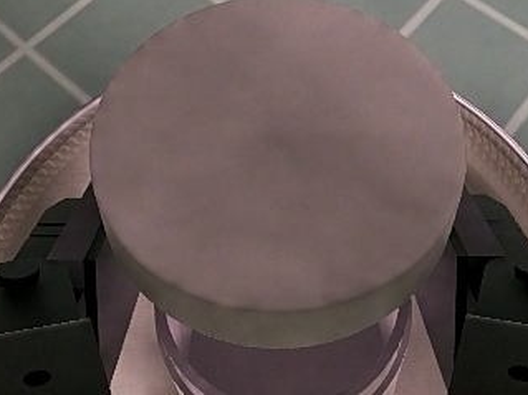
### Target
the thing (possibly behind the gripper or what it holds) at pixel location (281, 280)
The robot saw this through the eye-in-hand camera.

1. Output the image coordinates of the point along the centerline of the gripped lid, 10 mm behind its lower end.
(277, 135)
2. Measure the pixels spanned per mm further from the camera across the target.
5.6
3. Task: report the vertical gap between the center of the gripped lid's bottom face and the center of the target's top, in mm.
33 mm
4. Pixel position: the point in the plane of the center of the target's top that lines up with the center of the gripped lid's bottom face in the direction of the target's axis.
(281, 256)
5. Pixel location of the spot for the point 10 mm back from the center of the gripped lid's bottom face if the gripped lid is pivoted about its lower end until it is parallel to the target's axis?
(276, 141)
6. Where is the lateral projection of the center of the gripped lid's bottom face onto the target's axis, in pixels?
(277, 200)
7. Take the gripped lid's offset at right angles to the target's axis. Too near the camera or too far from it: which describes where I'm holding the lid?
Too far from it.
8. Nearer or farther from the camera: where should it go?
nearer
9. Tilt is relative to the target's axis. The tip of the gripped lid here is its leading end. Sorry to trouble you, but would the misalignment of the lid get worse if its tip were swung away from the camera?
No
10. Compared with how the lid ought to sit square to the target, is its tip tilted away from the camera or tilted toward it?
Toward it
